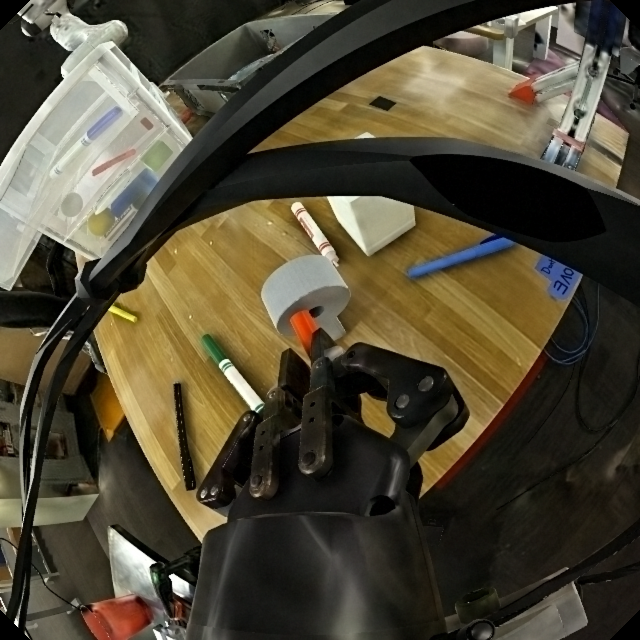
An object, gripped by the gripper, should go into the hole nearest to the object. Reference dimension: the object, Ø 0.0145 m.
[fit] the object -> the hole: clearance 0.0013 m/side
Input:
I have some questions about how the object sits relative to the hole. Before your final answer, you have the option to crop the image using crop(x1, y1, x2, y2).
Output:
crop(240, 280, 350, 390)
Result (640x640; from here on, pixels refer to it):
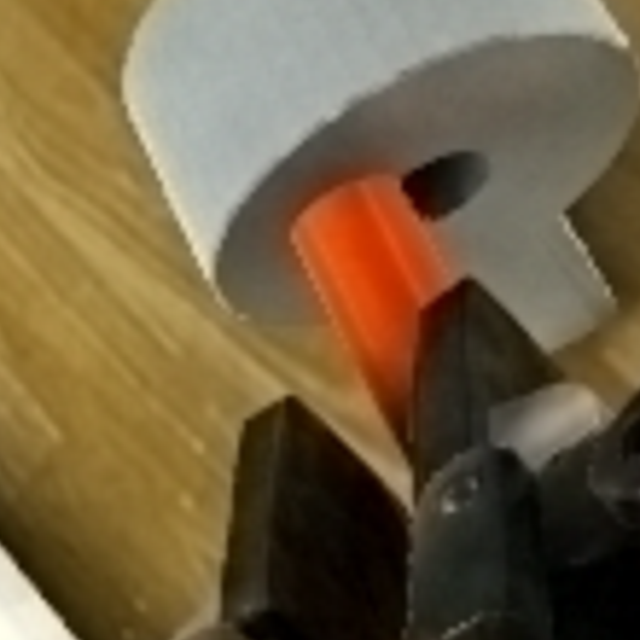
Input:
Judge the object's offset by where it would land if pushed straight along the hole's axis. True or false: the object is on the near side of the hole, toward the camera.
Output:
True
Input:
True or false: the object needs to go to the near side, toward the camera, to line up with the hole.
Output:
False
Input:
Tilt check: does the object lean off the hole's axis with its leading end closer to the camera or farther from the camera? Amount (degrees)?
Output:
Closer, 4°
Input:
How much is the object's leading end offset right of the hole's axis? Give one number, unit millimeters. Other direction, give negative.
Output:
-10.9
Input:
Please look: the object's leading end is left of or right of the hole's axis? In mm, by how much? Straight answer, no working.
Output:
Left, 10.9 mm
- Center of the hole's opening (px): (434,191)
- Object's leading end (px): (345,209)
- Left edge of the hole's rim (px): (377,222)
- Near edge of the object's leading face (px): (332,189)
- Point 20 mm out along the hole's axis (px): (504,316)
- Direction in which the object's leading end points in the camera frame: [-0.45, -0.83, 0.34]
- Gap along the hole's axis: 5.2 mm
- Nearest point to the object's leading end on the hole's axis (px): (452,223)
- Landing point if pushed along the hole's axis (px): (327,176)
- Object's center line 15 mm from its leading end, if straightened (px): (399,312)
